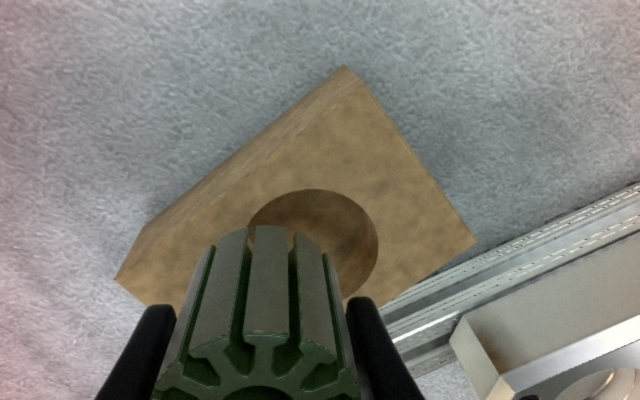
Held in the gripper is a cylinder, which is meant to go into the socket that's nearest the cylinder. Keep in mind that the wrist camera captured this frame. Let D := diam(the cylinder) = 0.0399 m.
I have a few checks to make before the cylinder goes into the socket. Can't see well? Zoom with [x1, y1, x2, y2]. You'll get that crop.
[80, 10, 470, 400]
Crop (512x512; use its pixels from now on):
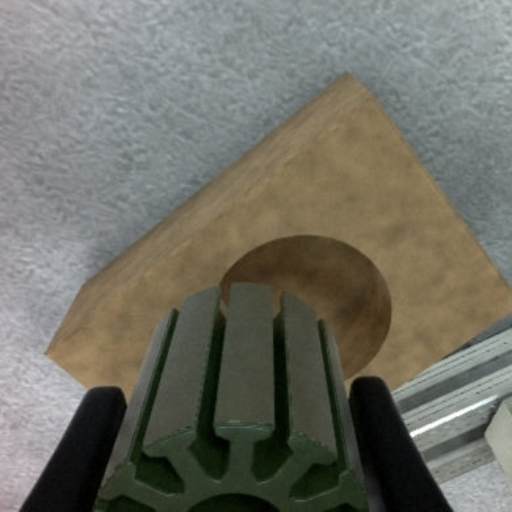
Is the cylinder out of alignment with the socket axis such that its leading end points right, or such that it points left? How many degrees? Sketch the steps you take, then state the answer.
Leading end at (244, 367)
30 mm back along its center line: (237, 472)
If it were straight, that would be at (243, 475)
The difference has a component of 5.1 px left
At about 6.18 px/mm, that's 5.1 / 6.18 = 0.8 mm
Its tail end leans asin(0.8 / 30) = 2° that way, so its leading end points right
Answer: 2 deg right
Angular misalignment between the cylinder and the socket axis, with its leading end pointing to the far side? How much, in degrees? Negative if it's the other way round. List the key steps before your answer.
Leading end at (244, 367)
30 mm back along its center line: (237, 472)
If it were straight, that would be at (243, 475)
The difference has a component of 3.5 px to the near side
At about 4.63 px/mm, that's 3.5 / 4.63 = 0.8 mm
Its tail end leans asin(0.8 / 30) = 2° that way, so its leading end points to the far side
Answer: +2
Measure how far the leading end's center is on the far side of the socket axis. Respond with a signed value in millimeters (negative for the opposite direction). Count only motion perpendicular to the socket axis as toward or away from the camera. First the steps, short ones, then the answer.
Leading end at (244, 367), socket at (302, 318)
Gap along the axis ≈ 20.6 mm
Pushed straight in, it lands at (244, 316)
Its miss has a component of 7.2 px to the near side
Scale that way ≈ 3.55 px/mm
Offset = 7.2 / 3.55 = 2.0 mm
Answer: -2.0
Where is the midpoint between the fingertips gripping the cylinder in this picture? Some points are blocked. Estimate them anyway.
(240, 409)
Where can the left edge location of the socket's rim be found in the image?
(210, 326)
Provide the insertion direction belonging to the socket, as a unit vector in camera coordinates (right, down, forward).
[-0.10, -0.41, 0.91]
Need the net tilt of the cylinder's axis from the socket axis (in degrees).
2
